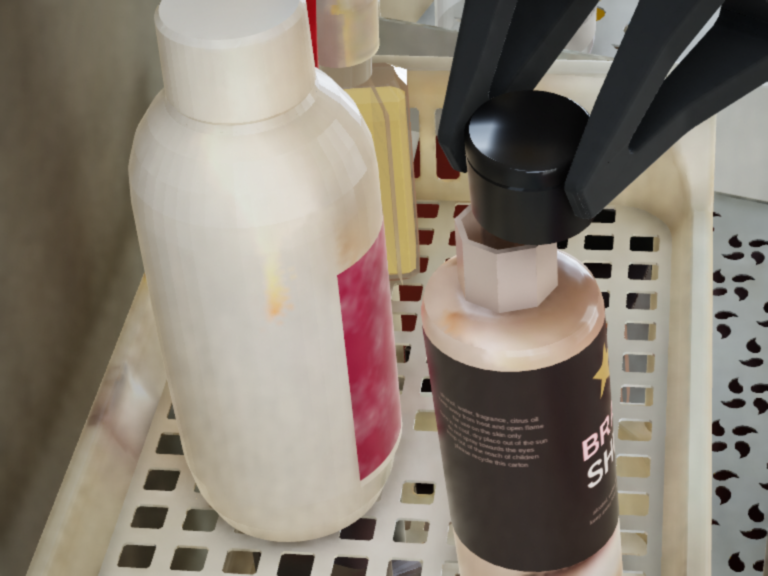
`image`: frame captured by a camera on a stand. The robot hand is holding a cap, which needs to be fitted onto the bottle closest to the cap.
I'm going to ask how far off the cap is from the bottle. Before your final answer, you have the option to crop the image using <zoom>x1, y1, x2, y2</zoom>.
<zoom>380, 40, 700, 360</zoom>
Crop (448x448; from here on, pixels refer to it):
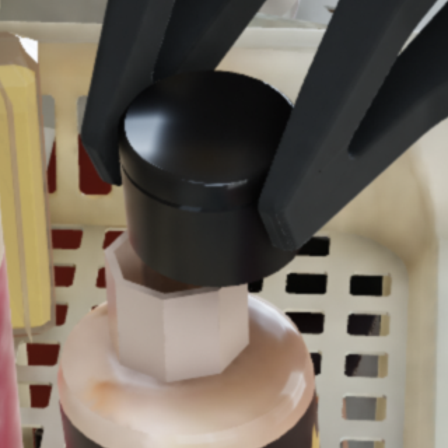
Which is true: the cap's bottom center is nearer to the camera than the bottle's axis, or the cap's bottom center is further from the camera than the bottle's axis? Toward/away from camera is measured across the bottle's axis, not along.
nearer
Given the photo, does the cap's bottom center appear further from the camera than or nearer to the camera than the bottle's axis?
nearer
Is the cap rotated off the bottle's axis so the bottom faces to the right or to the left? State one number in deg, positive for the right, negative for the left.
-1.2
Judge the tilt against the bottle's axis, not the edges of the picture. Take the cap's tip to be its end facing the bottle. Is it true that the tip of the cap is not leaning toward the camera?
Yes
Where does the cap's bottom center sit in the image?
(216, 226)
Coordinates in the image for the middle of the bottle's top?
(175, 255)
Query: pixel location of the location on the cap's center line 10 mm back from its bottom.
(216, 174)
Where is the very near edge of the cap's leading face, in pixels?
(218, 287)
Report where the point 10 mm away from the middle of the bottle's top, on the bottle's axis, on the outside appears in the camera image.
(173, 201)
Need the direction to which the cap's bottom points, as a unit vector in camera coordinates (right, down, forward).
[0.05, 0.72, 0.70]
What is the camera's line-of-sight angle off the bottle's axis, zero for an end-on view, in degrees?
53.4
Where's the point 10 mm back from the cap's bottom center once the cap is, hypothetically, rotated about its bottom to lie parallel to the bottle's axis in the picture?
(215, 170)
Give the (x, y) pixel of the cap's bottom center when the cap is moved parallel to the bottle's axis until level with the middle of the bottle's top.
(217, 272)
